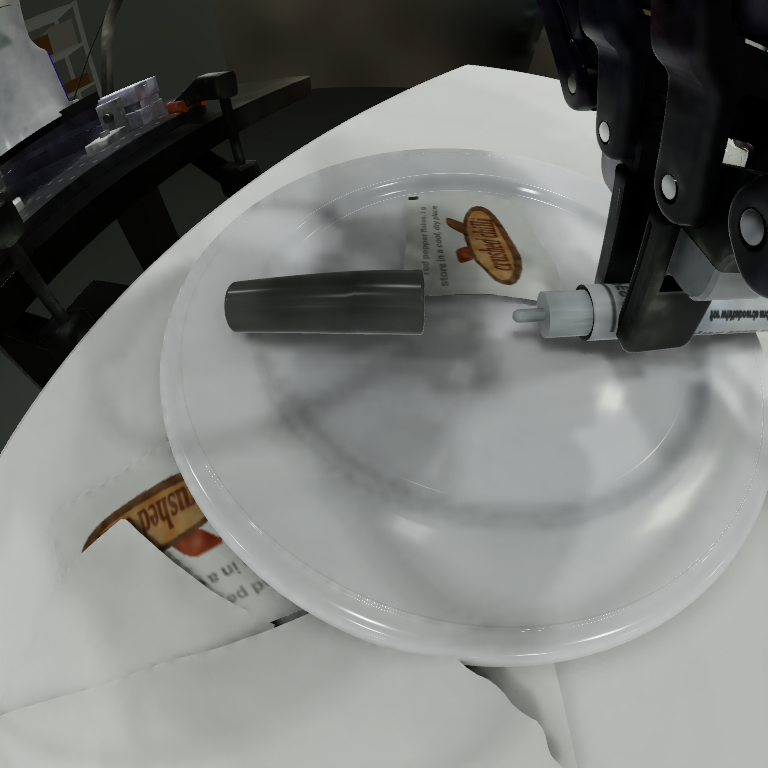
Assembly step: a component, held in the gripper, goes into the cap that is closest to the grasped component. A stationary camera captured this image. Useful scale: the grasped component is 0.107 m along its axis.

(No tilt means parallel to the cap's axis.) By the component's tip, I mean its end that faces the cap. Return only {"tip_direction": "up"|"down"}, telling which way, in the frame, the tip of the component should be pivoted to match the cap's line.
{"tip_direction": "up"}
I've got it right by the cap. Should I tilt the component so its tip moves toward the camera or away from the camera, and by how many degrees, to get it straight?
Tip toward the camera, 4°
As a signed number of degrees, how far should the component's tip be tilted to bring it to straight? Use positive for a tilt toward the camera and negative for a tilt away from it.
+4°
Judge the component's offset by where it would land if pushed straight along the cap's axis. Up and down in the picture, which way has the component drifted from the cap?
Down
